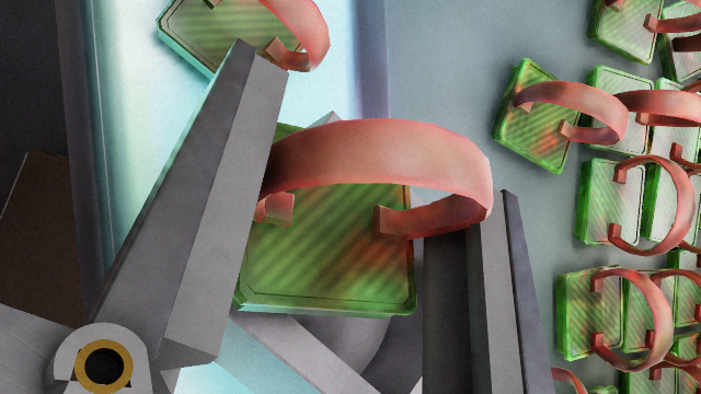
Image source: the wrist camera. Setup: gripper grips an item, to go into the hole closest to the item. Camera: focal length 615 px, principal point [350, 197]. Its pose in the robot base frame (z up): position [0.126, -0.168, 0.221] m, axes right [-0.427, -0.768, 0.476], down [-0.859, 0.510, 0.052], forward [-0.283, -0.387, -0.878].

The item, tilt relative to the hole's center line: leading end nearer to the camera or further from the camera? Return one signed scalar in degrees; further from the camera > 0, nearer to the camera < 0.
1.6
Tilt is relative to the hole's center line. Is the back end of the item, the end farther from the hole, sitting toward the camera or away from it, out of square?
Toward the camera
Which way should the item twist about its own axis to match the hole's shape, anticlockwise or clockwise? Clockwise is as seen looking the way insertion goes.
Clockwise
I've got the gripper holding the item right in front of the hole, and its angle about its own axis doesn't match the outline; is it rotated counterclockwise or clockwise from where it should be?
It's rotated 34.0° counterclockwise from where it should be.
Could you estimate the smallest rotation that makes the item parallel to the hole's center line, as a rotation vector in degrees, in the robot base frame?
[0, -5, -1]
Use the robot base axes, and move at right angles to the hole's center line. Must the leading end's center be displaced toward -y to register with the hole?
Yes
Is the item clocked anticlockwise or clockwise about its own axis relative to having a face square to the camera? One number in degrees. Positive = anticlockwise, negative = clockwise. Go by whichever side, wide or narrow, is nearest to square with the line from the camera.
-34.0
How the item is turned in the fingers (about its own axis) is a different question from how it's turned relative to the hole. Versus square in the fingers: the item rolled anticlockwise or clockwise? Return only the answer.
Anticlockwise
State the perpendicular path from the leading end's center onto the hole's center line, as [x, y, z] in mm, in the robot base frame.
[-22.7, -10.7, 2.2]
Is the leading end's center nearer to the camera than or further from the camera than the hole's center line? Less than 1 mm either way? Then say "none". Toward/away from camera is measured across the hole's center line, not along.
Nearer
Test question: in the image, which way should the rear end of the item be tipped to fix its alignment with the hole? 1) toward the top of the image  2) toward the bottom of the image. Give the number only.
2
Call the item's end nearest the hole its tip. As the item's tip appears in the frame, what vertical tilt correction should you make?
Tip tilted up
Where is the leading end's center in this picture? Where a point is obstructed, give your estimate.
[313, 227]
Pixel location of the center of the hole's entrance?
[376, 285]
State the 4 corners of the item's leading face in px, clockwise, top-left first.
[225, 130], [388, 163], [397, 320], [217, 309]
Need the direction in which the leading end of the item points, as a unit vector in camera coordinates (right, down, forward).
[-0.50, 0.30, 0.81]
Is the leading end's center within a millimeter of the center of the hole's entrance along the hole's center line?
No
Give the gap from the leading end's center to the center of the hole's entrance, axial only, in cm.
0.6 cm
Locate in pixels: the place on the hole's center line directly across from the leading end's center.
[390, 282]
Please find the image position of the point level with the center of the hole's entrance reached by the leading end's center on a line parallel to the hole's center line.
[301, 232]
